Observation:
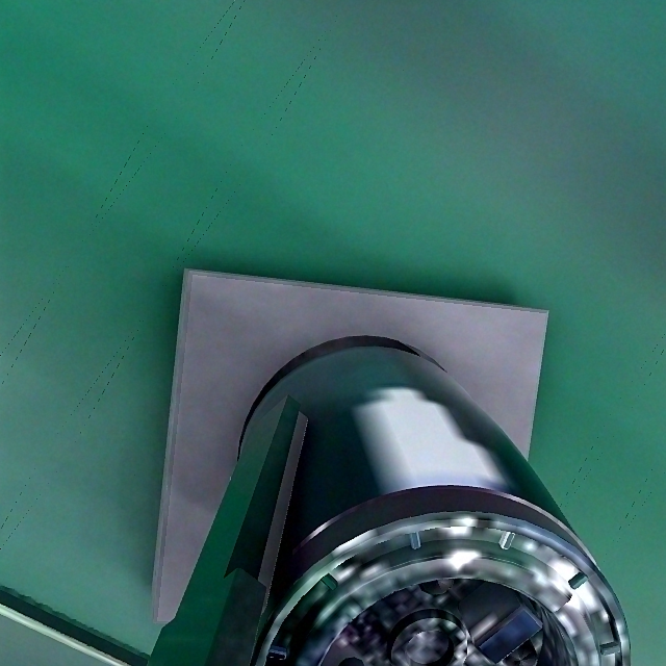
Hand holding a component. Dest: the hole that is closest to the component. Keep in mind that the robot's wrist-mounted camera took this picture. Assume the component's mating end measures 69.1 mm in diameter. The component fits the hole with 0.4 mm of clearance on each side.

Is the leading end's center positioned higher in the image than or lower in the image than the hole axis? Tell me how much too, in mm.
0 mm

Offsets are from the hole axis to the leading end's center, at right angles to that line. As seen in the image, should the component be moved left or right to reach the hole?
Right

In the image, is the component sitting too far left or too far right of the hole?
Left

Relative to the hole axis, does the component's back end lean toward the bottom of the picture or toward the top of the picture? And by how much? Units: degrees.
8.5° down

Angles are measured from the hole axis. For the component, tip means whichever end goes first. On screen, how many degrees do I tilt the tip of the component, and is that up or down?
8.5°, down

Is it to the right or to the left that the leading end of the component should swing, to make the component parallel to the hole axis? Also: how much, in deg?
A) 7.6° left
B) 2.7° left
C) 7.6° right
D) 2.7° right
A

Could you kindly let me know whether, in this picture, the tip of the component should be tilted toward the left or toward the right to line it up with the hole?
The tip should be tilted toward the left.
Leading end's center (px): [364, 464]
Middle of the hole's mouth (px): [360, 457]
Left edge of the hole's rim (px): [237, 466]
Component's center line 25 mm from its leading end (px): [379, 507]
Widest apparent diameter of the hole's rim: 247 px
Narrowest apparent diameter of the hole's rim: 228 px
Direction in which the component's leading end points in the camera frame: [-0.11, -0.26, 0.96]
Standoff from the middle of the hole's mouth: 7 mm
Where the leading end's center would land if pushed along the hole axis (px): [358, 458]
